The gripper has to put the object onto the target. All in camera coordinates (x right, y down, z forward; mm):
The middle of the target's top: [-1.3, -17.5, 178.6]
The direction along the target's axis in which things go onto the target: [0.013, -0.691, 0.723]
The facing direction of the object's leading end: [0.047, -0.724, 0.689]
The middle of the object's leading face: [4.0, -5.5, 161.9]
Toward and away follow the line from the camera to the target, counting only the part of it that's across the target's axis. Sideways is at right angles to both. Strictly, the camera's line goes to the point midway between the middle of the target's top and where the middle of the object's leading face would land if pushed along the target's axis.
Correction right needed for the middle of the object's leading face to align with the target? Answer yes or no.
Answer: no

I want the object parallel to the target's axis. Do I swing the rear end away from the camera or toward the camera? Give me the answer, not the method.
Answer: toward

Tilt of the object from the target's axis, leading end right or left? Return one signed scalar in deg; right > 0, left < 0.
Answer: 2

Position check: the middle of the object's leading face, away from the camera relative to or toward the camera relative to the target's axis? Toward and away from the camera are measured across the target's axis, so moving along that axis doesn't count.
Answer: toward
